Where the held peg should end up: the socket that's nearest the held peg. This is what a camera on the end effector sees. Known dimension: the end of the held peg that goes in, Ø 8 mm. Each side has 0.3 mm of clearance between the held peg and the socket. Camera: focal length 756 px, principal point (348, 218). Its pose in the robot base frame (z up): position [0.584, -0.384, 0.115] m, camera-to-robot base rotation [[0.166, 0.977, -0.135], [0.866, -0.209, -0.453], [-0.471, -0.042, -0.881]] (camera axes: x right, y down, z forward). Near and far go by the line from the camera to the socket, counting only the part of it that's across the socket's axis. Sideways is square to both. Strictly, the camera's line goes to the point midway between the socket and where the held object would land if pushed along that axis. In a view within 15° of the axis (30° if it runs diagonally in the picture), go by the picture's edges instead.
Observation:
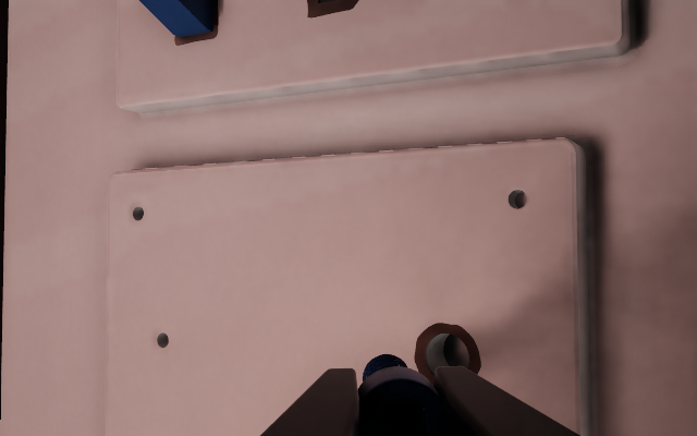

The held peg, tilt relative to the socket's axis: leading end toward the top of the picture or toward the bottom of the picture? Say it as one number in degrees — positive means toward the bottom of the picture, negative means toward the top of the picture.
-14
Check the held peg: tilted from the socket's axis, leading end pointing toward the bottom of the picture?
No
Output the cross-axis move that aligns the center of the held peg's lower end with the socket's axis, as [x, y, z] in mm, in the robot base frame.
[-0.8, 5.1, 0.0]
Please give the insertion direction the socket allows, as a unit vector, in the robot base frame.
[0.00, 0.00, -1.00]
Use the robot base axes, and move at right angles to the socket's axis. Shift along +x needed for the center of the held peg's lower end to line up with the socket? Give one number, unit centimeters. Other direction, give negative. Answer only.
-0.08
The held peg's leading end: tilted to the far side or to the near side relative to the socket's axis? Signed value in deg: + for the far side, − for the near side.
26
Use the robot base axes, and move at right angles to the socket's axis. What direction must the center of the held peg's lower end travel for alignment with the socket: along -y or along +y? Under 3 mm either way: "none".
+y
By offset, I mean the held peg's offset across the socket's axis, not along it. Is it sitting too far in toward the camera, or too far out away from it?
Too far out away from it
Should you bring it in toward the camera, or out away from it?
In toward the camera
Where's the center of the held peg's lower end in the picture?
(386, 377)
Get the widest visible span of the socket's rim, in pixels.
49 px
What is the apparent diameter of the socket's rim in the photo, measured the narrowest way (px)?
44 px
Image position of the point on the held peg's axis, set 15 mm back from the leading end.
(393, 400)
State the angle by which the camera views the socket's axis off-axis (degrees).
22°
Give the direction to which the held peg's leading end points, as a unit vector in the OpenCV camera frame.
[-0.02, -0.02, 1.00]
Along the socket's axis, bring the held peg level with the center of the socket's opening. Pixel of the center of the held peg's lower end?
(422, 364)
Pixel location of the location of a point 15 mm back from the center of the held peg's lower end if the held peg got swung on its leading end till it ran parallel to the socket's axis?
(344, 391)
